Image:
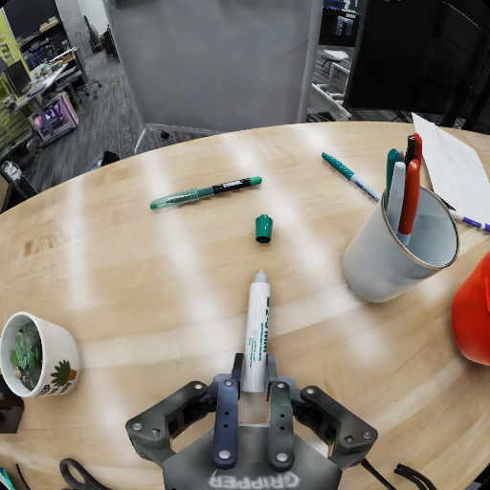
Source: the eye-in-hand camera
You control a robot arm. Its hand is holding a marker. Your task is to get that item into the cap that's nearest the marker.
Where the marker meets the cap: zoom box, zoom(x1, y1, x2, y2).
zoom(220, 230, 320, 330)
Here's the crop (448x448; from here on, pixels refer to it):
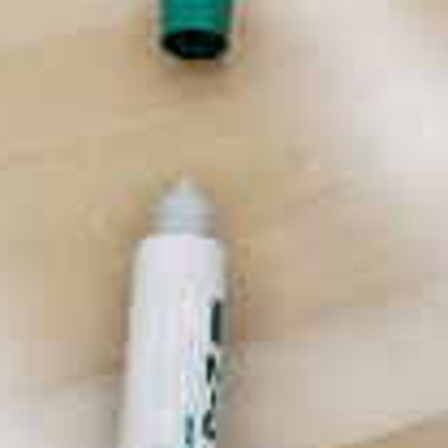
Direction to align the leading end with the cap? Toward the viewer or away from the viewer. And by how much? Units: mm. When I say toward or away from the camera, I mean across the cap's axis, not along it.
Away, 1.0 mm
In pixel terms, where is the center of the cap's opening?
(194, 44)
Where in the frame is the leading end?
(185, 175)
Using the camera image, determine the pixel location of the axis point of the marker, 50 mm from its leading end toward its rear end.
(170, 420)
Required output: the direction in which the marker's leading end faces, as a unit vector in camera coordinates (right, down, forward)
[0.08, -0.88, 0.47]
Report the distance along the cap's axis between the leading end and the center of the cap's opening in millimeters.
31.0 mm
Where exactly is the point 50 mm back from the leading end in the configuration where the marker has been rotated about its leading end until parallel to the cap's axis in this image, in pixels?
(169, 421)
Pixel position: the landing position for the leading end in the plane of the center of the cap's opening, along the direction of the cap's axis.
(192, 42)
